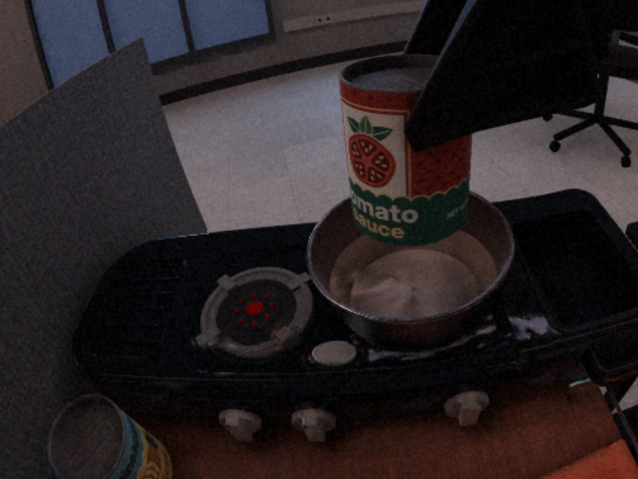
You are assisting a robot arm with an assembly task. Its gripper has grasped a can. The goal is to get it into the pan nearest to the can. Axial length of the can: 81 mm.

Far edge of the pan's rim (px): (404, 183)
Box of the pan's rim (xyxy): [311, 183, 509, 317]
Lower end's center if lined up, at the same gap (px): (407, 221)
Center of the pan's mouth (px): (408, 238)
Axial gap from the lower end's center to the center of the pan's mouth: 12 mm
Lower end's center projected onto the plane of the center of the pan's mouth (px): (411, 226)
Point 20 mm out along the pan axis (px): (406, 210)
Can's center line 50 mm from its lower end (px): (408, 129)
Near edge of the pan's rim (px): (415, 317)
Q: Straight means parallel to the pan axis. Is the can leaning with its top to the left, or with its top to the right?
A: Top to the right
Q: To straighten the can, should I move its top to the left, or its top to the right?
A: Top to the left
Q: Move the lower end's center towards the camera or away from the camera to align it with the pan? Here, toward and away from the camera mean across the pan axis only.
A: Towards
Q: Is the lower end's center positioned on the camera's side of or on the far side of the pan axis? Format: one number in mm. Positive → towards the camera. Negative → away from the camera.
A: -10
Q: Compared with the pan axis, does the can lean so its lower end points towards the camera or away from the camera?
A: Towards
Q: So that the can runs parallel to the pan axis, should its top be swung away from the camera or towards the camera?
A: Towards
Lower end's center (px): (410, 210)
